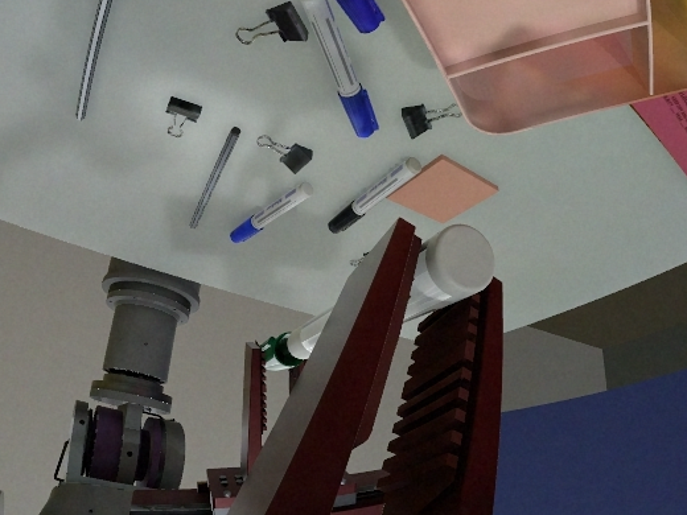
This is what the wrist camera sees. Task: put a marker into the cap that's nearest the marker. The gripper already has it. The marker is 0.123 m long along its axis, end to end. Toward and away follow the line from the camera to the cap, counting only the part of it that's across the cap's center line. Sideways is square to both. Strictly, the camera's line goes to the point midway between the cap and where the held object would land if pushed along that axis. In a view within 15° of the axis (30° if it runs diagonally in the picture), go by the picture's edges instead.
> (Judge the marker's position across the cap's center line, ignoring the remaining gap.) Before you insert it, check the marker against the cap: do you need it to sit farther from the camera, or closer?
Closer

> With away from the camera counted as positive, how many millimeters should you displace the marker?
-2 mm
